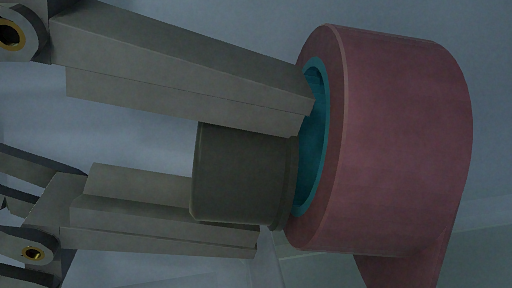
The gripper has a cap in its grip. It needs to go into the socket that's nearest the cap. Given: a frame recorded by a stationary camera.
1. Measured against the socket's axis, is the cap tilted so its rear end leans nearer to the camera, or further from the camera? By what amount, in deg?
0°
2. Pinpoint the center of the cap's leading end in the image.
(281, 167)
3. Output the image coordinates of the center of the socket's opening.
(301, 136)
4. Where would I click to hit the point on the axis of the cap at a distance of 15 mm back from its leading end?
(232, 162)
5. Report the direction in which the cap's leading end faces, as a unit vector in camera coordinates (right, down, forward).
[0.99, 0.10, 0.13]
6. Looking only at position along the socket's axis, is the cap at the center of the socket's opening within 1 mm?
No
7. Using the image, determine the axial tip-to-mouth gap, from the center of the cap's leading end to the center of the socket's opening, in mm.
4.7
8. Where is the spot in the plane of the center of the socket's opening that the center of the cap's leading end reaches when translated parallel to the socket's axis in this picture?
(296, 169)
